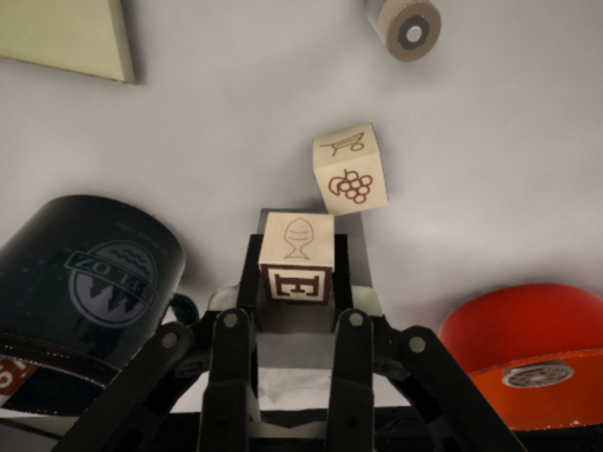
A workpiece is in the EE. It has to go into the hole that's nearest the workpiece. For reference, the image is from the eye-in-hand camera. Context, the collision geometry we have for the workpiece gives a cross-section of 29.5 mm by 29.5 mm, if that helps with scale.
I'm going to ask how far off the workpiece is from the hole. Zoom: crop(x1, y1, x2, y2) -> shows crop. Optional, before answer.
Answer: crop(210, 200, 370, 360)
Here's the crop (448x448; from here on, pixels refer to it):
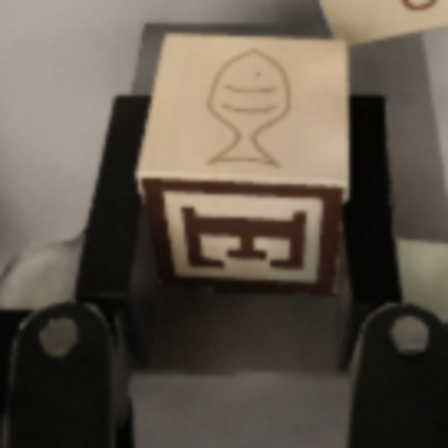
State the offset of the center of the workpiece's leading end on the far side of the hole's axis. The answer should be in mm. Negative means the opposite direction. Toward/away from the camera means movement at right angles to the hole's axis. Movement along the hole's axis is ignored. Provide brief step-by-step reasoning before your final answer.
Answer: Leading end at (252, 215), hole at (298, 215)
Gap along the axis ≈ 0.7 mm
Pushed straight in, it lands at (252, 218)
Its miss has a component of 2.2 px nearer to the camera
Scale that way ≈ 4.7 px/mm
Offset = 2.2 / 4.7 = 0.5 mm
So: -0.5
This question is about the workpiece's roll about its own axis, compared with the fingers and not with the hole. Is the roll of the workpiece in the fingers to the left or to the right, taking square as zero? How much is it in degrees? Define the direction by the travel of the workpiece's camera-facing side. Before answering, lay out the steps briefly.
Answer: Across its leading end, its midline runs from (168, 211) to (337, 219)
Square in the fingers, that would run from (168, 214) to (337, 217)
So it's rolled about 2° to the left
So: Left, 2 degrees
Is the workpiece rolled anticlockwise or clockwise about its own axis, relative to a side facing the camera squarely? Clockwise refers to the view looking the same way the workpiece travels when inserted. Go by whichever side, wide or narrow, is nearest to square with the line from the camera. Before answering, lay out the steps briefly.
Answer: Across its leading end, its midline runs from (168, 211) to (337, 219)
Square to the camera, that would run from (167, 218) to (337, 213)
So it's rolled about 5° clockwise
So: Clockwise
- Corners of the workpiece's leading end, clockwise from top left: (179, 146), (337, 153), (337, 296), (155, 287)
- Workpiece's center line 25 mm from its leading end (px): (249, 121)
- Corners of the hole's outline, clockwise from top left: (215, 146), (381, 148), (395, 296), (202, 292)
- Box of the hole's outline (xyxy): [202, 146, 395, 296]
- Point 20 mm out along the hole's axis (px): (299, 139)
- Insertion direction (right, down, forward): [0.02, 0.72, 0.70]
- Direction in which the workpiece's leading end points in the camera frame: [0.01, 0.70, 0.71]
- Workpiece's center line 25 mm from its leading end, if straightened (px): (247, 118)
